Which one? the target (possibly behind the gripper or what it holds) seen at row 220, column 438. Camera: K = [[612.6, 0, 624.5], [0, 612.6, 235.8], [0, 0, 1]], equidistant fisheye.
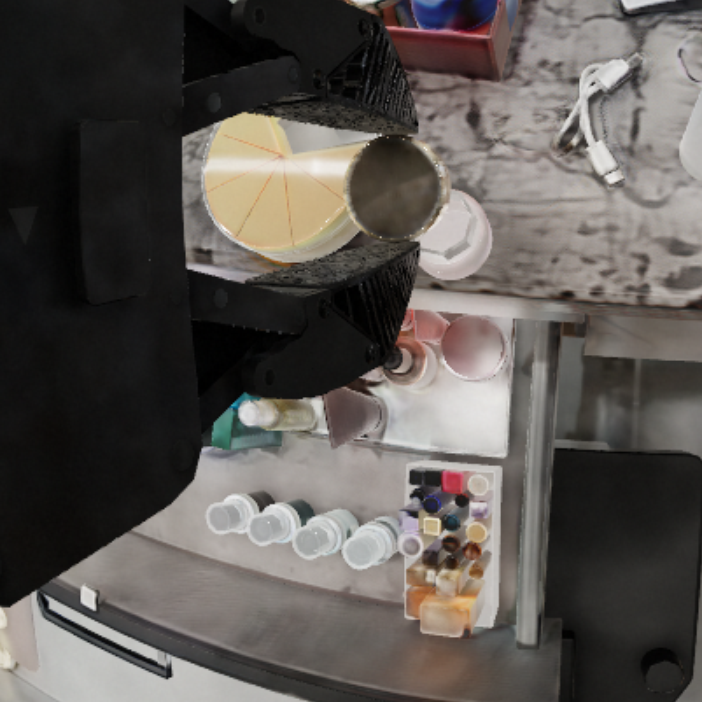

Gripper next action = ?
Tilt the grasped object's tail end 2° left and 21° up in the image, pivoting on its bottom. Shift the grasped object 4 mm right and 2 mm up in the image. Then slide it straight on.
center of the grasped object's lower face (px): [401, 188]
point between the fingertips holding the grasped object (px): [407, 187]
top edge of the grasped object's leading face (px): [403, 136]
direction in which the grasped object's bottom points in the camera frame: [-0.12, -0.09, 0.99]
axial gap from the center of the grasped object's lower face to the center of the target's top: 40 mm
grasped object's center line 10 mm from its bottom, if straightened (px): [393, 176]
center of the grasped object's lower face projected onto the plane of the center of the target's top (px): [428, 224]
